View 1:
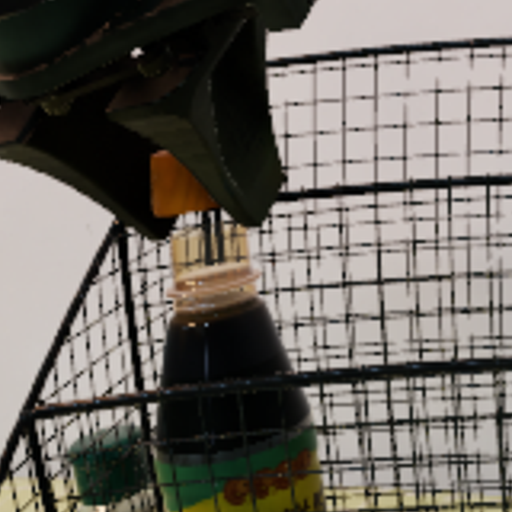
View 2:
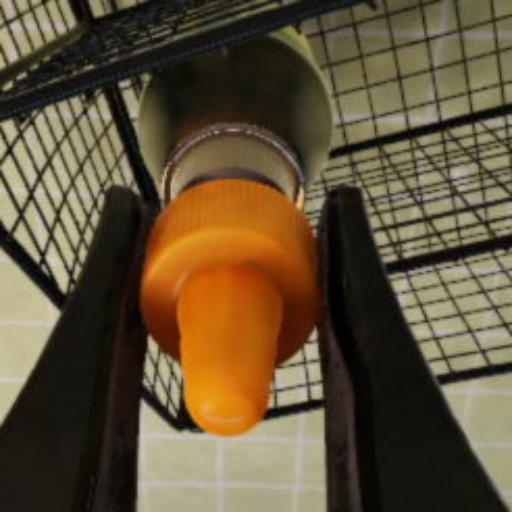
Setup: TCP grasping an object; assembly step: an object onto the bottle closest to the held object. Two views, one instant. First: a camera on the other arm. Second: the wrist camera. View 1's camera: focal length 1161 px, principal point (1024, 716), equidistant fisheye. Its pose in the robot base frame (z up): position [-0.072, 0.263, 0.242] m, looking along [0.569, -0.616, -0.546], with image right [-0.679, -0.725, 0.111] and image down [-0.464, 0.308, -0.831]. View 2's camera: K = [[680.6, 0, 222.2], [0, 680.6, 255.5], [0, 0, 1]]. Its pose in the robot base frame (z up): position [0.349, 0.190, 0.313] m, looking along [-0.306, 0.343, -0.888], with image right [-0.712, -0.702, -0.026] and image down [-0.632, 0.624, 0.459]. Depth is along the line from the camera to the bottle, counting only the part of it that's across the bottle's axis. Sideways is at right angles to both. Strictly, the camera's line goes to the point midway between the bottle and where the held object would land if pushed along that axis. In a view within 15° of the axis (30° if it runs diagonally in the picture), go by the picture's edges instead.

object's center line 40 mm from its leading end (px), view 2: (226, 396)

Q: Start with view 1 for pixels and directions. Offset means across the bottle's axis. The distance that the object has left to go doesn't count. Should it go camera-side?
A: No.

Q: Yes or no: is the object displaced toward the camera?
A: Yes
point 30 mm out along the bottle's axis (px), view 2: (230, 266)
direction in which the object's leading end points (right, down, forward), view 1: [-0.11, 0.82, 0.56]
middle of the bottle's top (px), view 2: (232, 200)
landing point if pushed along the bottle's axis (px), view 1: (208, 274)
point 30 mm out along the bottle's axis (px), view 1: (204, 176)
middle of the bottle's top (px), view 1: (212, 272)
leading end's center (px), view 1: (202, 204)
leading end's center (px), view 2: (231, 255)

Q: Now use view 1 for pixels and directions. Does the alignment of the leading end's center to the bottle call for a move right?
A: yes

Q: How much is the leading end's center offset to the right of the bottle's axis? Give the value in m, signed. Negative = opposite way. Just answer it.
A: -0.0012
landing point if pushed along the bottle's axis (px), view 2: (233, 208)
